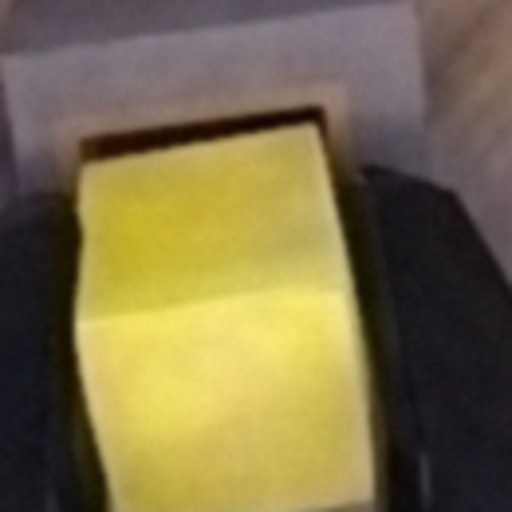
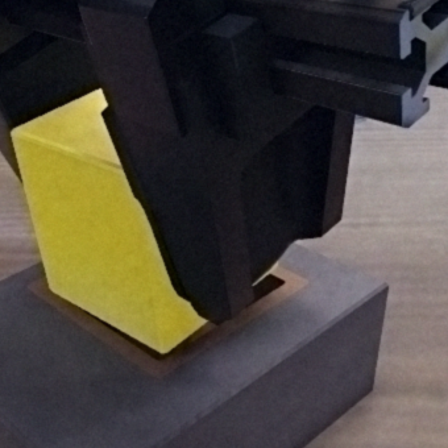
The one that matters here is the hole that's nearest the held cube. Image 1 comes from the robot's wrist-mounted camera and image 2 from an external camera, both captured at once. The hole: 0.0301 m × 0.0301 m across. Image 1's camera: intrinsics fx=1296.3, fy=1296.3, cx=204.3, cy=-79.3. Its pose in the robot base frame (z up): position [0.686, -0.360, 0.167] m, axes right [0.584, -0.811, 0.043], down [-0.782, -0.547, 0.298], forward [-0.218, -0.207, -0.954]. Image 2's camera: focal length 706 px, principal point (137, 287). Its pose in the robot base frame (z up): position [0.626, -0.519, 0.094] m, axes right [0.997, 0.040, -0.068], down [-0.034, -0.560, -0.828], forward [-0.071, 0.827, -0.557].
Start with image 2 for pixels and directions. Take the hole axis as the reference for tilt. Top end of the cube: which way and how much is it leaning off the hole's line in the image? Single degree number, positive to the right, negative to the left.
-4°

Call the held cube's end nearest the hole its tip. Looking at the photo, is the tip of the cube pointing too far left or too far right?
It's pointing too far right.

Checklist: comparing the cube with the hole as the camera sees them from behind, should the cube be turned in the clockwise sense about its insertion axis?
Yes

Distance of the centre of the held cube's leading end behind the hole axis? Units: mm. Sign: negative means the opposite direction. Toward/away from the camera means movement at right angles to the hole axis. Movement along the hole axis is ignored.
-0.6

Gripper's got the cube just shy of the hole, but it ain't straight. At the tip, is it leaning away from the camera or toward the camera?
Away
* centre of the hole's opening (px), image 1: (216, 230)
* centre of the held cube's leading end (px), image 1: (219, 239)
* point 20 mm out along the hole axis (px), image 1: (226, 325)
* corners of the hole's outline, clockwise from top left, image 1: (78, 138), (324, 104), (347, 316), (115, 348)
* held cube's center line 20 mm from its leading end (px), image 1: (227, 348)
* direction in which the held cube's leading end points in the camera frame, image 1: [-0.04, -0.37, 0.93]
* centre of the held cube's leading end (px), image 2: (162, 280)
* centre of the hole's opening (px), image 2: (165, 283)
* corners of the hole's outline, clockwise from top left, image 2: (46, 285), (169, 224), (287, 281), (159, 362)
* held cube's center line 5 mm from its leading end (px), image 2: (159, 256)
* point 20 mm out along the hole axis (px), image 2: (159, 180)
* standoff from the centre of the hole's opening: 1.2 mm
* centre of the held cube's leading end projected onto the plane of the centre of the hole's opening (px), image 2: (162, 285)
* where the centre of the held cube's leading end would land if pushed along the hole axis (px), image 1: (218, 234)
